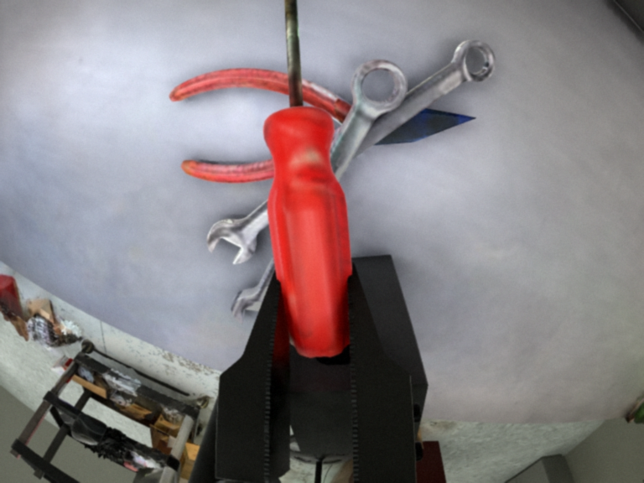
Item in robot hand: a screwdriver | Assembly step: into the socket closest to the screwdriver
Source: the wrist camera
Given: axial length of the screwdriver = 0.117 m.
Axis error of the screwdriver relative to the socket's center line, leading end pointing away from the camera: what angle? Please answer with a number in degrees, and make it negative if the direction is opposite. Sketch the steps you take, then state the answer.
If it were straight, the screwdriver would be seen about 46° from end-on
It's seen about 58° from end-on
Its rear end leans 58 - 46 = 12° away from the camera, so its leading end points toward the camera
Answer: -12

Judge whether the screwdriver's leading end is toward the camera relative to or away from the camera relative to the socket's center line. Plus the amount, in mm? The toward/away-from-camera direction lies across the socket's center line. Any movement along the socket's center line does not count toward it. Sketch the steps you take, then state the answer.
Leading end at (322, 346), socket at (339, 343)
Gap along the axis ≈ 11.9 mm
Pushed straight in, it lands at (326, 371)
Its miss has a component of 26.4 px toward the camera
Scale that way ≈ 2.06 px/mm
Offset = 26.4 / 2.06 = 12.8 mm
Answer: toward, 12.8 mm

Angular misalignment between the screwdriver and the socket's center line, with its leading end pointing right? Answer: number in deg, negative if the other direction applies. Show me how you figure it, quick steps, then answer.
Leading end at (322, 346)
50 mm back along its center line: (304, 178)
If it were straight, that would be at (298, 185)
The difference has a component of 5.6 px right
At about 4.08 px/mm, that's 5.6 / 4.08 = 1.4 mm
Its rear end leans asin(1.4 / 50) = 2° that way, so its leading end points left
Answer: -2

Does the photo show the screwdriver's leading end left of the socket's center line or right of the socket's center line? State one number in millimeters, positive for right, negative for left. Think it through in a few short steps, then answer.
Leading end at (322, 346), socket at (339, 343)
Gap along the axis ≈ 11.9 mm
Pushed straight in, it lands at (326, 371)
Its miss has a component of 16.2 px left
Scale that way ≈ 2.9 px/mm
Offset = 16.2 / 2.9 = 5.6 mm
Answer: -5.6
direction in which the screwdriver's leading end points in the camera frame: [0.10, 0.97, 0.22]
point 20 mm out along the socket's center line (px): (334, 299)
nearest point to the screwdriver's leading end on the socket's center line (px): (336, 318)
